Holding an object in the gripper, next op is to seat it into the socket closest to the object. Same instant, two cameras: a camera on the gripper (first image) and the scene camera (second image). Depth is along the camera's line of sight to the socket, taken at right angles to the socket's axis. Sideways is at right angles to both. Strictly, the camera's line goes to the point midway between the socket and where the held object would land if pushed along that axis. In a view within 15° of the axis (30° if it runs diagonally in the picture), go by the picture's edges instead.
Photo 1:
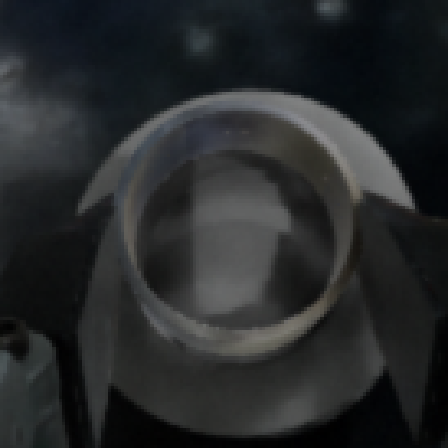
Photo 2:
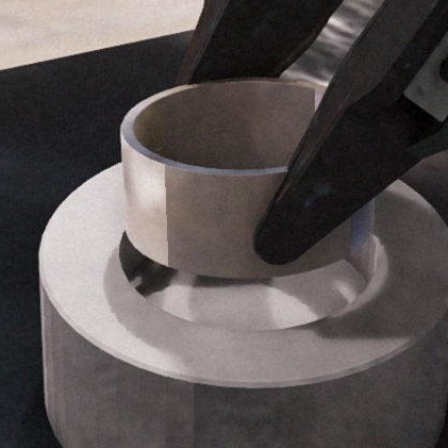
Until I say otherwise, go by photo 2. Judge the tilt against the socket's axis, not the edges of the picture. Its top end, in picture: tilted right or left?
left

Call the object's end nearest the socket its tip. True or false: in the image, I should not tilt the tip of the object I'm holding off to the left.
False

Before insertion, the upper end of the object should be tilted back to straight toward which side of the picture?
Right

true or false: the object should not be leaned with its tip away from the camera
false
